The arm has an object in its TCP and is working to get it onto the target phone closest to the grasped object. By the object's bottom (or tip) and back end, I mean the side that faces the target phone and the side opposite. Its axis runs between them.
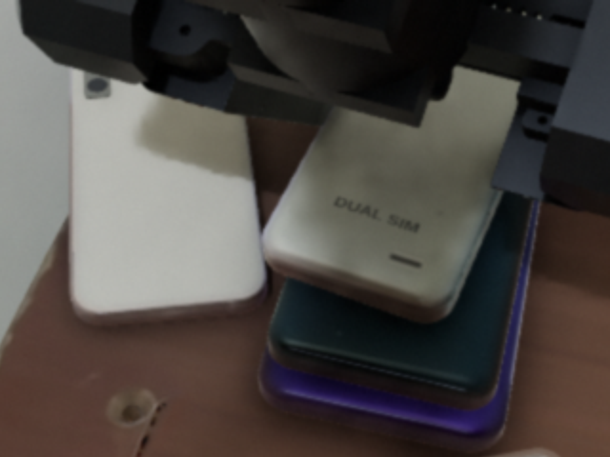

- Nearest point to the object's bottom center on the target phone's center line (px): [426, 182]
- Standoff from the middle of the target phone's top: 0.71 cm

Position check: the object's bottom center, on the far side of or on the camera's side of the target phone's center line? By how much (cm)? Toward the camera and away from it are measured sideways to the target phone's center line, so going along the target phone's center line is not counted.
1.84 cm to the far side

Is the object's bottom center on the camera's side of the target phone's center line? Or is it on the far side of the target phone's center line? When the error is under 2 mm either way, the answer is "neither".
Far side
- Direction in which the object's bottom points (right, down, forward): [0.04, 0.50, 0.86]
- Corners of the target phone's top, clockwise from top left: [370, 42], [555, 76], [493, 395], [262, 346]
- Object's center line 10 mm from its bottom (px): [424, 121]

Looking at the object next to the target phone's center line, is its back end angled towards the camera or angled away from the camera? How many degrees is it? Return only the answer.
4° towards

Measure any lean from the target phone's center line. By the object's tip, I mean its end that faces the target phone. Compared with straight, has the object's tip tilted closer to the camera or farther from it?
Farther from the camera.
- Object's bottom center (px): [424, 142]

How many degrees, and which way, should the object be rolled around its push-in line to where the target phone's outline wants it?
9° counterclockwise.

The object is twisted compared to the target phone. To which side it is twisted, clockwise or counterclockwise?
Clockwise
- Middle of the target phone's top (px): [424, 197]

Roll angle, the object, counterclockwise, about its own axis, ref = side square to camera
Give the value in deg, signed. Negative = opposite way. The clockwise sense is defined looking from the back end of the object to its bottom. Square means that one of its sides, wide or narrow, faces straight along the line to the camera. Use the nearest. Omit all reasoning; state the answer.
-20
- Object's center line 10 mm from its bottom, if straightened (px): [426, 119]
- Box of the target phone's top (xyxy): [262, 42, 555, 395]
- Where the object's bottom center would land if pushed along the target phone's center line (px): [422, 157]
